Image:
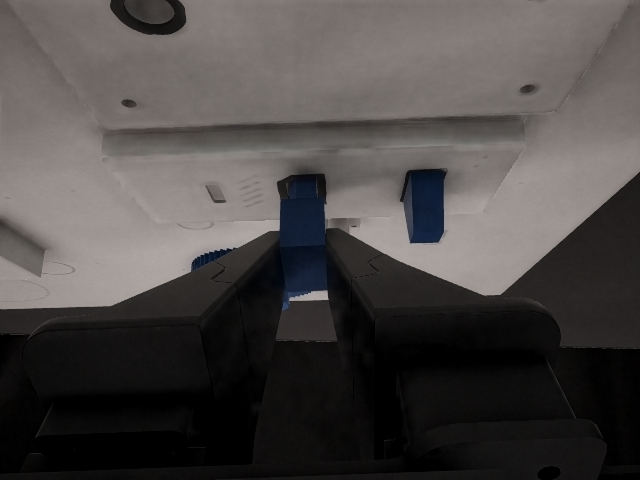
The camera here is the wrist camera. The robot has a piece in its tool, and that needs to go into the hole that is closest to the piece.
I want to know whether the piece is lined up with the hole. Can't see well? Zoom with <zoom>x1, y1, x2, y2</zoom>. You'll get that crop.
<zoom>200, 90, 400, 290</zoom>
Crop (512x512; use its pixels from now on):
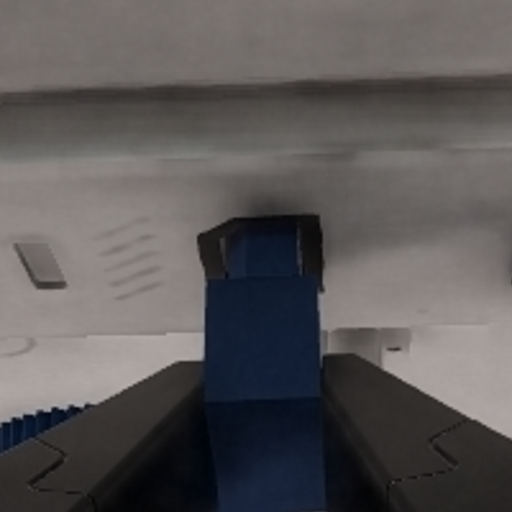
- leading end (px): (267, 271)
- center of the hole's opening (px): (262, 258)
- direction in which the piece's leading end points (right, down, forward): [-0.02, -0.78, 0.62]
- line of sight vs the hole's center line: 66°
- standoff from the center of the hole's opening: 5 mm
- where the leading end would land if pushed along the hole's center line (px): (267, 234)
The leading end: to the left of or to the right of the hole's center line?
right
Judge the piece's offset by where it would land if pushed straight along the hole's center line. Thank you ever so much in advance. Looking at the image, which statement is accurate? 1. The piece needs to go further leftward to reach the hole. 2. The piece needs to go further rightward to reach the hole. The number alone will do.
1
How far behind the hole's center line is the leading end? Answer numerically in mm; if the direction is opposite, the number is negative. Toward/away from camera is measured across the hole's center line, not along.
-7
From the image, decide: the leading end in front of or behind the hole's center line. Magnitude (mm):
in front, 7 mm
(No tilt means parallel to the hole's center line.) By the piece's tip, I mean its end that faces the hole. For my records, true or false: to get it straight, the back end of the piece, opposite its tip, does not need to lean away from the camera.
False
